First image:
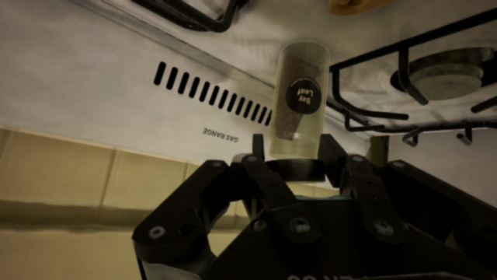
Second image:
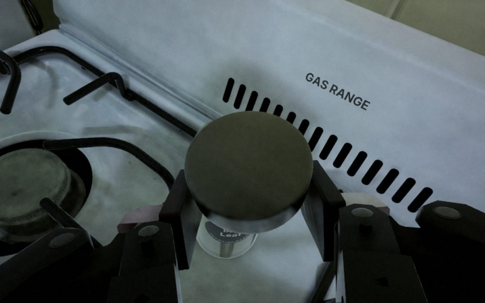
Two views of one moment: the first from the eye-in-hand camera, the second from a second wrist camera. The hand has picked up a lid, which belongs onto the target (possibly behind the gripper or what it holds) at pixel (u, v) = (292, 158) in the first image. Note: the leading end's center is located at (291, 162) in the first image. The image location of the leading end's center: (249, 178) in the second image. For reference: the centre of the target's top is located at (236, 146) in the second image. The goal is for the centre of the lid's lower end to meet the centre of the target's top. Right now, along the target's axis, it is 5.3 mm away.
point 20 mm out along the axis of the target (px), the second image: (241, 114)

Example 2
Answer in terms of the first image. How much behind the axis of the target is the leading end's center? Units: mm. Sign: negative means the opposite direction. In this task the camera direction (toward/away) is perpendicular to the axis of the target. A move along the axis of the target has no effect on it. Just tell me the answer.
-19.2

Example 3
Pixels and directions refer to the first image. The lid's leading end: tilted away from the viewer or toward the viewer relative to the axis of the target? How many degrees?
away, 1°
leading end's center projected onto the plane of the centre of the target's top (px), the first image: (292, 155)
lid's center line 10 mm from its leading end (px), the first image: (292, 177)

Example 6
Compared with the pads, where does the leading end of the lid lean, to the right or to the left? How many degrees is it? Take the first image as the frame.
left, 1°

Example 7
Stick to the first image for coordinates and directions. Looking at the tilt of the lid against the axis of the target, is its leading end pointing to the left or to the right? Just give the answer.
left

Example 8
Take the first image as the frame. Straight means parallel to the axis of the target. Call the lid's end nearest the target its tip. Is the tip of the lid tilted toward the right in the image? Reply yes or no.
no
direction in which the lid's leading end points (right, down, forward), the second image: [0.06, 0.56, 0.83]
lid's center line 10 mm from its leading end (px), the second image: (248, 164)
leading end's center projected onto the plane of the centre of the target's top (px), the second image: (247, 185)
